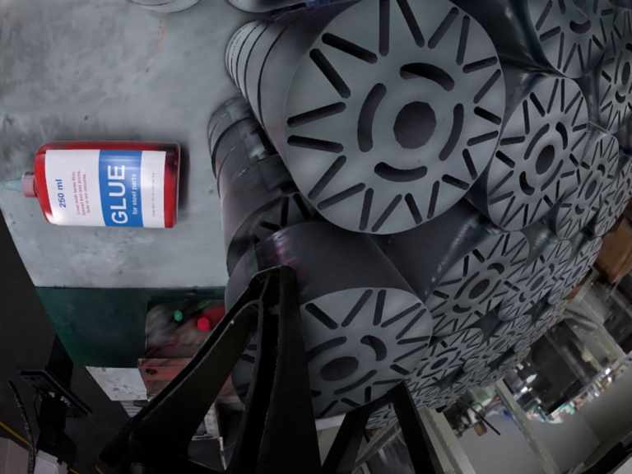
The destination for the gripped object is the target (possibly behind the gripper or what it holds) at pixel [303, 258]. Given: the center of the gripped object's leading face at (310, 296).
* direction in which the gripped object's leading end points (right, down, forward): [-0.27, -0.49, 0.83]
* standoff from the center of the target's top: 22.2 mm
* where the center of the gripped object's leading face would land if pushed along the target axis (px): (297, 264)
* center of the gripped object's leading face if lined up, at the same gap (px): (317, 290)
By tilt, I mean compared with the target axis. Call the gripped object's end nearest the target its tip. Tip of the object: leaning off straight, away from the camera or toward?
Away
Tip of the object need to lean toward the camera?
Yes
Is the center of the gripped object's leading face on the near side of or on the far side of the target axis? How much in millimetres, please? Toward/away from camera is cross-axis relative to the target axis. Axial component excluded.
far side, 2.3 mm
